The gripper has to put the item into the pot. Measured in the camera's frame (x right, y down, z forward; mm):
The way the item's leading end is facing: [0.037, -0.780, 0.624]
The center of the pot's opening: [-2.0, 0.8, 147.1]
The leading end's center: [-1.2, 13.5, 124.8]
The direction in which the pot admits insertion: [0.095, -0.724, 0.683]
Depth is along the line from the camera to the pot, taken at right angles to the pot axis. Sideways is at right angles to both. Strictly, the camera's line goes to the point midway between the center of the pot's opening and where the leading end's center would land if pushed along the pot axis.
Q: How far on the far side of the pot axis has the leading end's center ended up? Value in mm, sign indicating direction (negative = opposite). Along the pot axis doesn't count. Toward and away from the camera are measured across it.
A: -7.8
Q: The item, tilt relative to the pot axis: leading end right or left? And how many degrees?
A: 4 deg left
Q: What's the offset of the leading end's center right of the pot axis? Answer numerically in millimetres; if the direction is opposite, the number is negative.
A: +2.4
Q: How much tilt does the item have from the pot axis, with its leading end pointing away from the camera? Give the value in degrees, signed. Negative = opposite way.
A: -4
